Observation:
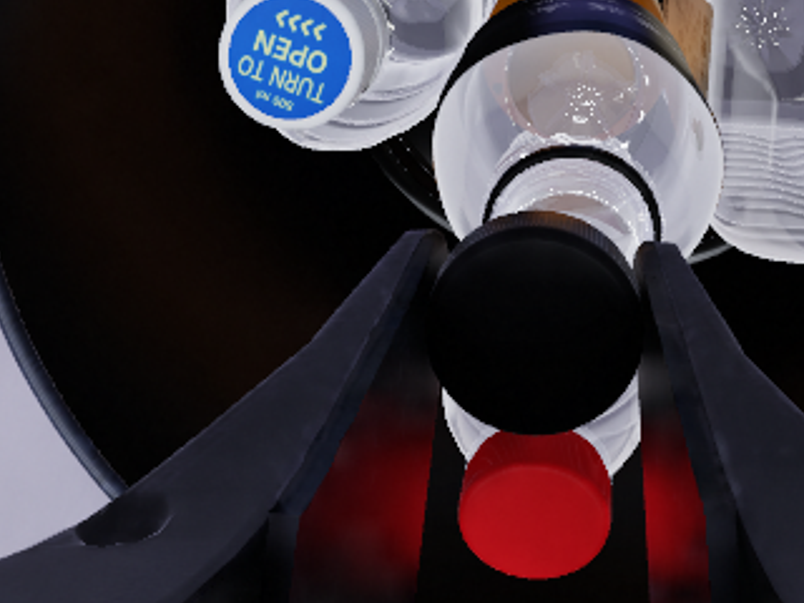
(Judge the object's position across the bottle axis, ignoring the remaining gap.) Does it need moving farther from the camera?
No.
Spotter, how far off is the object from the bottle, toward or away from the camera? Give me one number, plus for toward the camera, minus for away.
-2 mm
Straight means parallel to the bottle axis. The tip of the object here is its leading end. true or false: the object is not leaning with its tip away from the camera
false
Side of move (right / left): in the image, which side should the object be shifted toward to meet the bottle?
Right
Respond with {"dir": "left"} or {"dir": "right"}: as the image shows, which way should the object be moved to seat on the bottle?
{"dir": "right"}
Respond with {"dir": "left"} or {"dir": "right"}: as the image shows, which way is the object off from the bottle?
{"dir": "left"}
